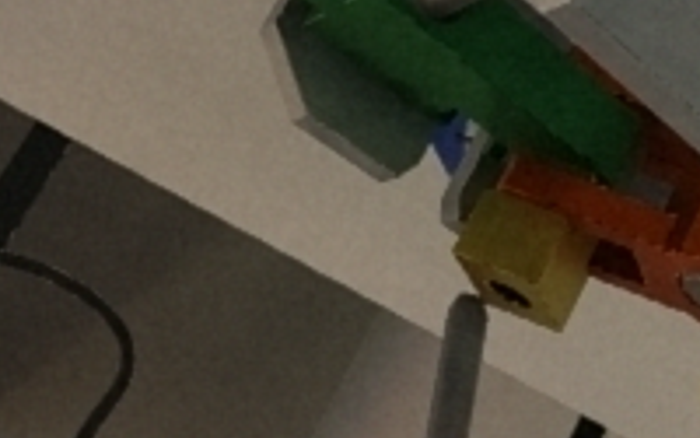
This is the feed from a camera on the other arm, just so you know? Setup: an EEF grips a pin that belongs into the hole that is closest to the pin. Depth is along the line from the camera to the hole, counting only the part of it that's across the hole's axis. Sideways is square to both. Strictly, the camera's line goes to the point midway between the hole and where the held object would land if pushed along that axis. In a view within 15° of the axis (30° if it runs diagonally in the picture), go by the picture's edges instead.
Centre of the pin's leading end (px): (471, 296)
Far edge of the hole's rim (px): (505, 299)
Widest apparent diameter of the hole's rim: 47 px
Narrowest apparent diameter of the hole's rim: 13 px
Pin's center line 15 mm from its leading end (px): (459, 363)
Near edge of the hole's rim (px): (511, 288)
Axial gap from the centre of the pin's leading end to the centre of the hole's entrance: 2.1 mm
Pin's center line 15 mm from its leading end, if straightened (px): (440, 357)
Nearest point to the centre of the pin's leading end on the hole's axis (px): (504, 302)
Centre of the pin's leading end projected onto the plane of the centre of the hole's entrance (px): (475, 288)

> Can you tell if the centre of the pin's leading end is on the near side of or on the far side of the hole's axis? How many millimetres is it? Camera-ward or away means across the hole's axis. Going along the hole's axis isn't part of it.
Hard to tell from this view: probably between 3.0 mm to the far side and 14.0 mm to the far side. A closer look or another angle would help.

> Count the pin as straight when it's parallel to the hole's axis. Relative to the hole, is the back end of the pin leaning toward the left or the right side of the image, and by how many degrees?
Toward the right side, 15 degrees
